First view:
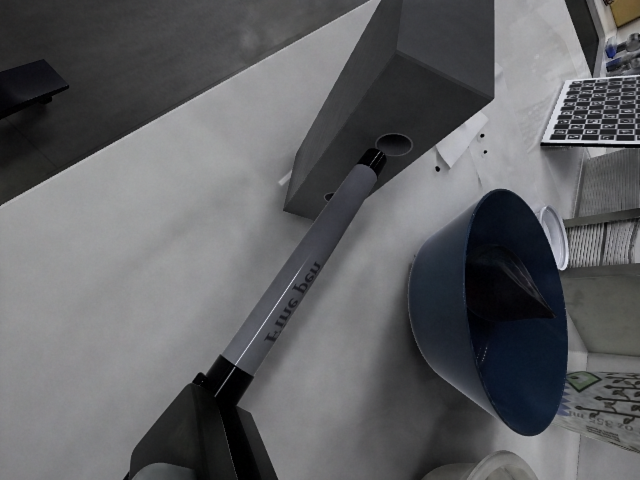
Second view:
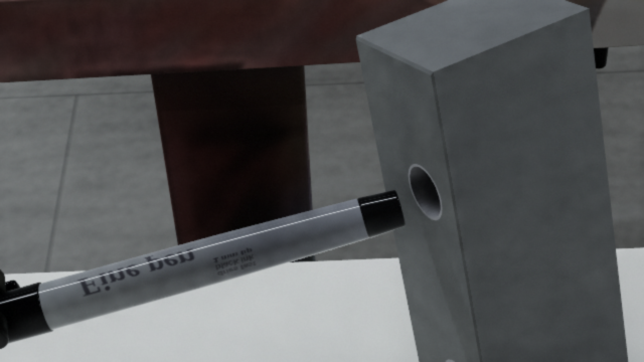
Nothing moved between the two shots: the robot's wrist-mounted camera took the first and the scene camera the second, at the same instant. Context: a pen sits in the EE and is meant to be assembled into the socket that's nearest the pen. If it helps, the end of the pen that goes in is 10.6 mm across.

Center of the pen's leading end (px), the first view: (376, 156)
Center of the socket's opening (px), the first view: (393, 145)
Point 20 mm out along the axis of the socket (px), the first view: (388, 192)
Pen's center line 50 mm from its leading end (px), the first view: (305, 262)
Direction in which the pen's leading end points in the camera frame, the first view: [0.52, -0.78, 0.35]
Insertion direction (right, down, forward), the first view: [0.17, -0.93, 0.32]
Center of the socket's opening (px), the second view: (424, 192)
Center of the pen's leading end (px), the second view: (401, 207)
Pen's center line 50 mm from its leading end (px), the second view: (195, 265)
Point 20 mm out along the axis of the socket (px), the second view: (350, 225)
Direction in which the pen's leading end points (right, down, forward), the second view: [0.96, -0.27, 0.00]
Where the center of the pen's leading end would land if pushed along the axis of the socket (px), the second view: (417, 200)
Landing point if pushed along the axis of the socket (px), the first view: (378, 146)
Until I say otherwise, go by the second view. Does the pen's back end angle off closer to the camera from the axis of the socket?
No
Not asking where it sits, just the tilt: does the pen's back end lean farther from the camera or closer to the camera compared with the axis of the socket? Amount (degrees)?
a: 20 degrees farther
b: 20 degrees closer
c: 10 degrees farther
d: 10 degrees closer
a
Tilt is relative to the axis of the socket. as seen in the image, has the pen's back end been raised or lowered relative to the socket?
it's been raised.
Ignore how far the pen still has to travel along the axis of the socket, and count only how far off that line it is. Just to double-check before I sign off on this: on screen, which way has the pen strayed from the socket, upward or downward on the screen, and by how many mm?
Downward, 1 mm
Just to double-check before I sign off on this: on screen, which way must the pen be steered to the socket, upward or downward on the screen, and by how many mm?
Upward, 1 mm
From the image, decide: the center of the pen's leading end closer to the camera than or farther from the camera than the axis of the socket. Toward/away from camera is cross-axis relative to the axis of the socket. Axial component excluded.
Farther
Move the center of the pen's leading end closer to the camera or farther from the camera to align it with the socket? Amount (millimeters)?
Closer, 6 mm
